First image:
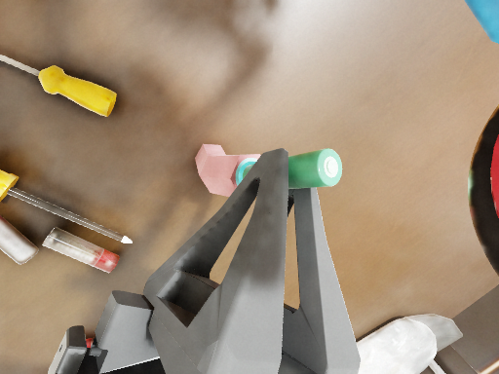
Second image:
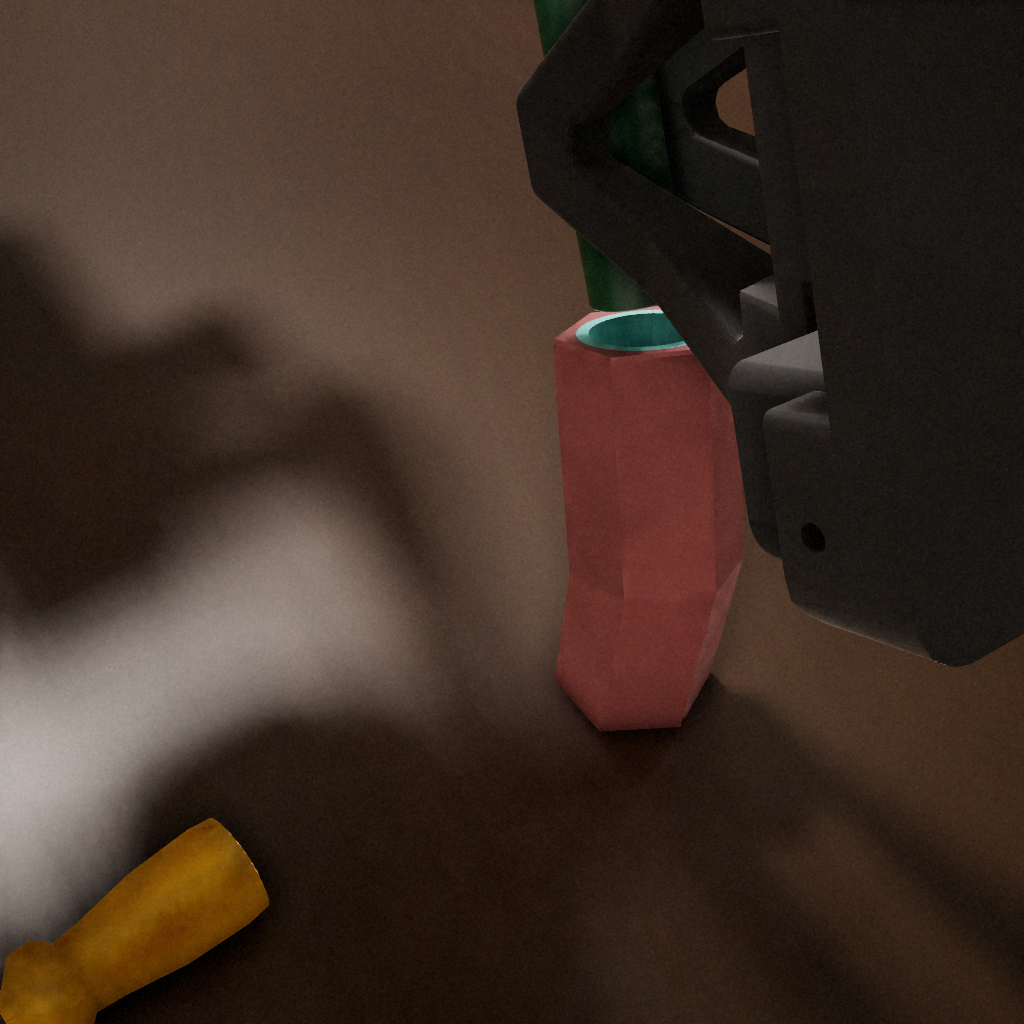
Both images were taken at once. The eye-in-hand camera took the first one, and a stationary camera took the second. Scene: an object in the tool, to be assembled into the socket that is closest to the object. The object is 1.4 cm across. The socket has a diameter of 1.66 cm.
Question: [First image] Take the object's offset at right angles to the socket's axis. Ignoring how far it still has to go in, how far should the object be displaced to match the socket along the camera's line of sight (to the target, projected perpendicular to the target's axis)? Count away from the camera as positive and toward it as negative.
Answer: +3 mm

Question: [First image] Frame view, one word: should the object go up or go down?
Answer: up

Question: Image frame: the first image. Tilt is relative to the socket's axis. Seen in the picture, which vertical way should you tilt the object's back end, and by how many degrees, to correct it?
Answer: Down, 8°

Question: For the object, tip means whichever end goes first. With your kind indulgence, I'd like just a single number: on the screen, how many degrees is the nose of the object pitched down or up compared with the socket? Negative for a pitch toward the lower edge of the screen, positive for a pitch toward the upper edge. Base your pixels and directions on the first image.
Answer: -8°
